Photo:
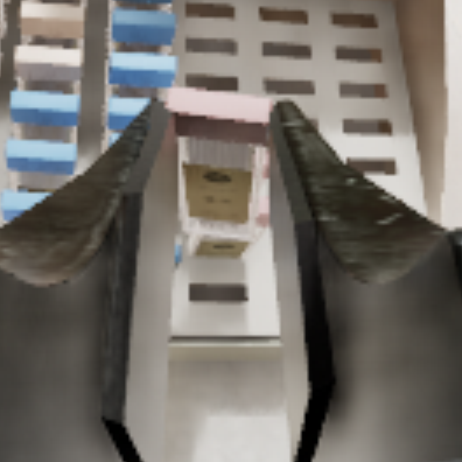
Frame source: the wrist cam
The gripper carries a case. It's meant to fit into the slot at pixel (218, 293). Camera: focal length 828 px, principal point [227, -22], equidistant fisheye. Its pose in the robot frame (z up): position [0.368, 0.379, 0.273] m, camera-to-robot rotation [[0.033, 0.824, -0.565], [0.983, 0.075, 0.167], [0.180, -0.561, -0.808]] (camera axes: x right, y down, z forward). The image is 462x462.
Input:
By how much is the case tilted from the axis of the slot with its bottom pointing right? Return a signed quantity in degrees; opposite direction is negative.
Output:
10.0

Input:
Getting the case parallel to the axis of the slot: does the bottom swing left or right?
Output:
left

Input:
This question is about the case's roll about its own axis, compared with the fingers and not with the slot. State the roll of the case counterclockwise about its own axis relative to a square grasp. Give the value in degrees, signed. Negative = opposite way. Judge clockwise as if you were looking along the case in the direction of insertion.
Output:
-8.4

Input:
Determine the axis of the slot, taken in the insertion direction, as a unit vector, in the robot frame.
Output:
[0.00, 0.00, -1.00]

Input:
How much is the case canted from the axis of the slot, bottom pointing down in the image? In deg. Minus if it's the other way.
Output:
-0.7

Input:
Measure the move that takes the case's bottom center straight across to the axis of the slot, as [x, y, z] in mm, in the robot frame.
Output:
[8.3, 6.2, 0.0]

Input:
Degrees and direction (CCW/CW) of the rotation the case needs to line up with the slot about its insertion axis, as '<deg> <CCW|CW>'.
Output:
9.4 CCW

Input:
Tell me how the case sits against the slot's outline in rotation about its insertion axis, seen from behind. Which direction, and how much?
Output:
Clockwise, 9.4 degrees

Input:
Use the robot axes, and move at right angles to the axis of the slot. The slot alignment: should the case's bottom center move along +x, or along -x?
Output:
+x

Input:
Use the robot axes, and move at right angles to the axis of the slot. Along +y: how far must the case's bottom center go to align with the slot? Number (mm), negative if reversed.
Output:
6.2

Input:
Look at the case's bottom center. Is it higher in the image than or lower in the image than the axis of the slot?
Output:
higher

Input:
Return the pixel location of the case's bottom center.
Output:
[219, 227]

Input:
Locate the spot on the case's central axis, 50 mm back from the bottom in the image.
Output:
[219, 154]

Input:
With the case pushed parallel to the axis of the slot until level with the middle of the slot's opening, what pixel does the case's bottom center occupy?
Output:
[196, 266]

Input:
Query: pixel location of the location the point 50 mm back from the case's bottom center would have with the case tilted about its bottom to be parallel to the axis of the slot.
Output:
[262, 153]
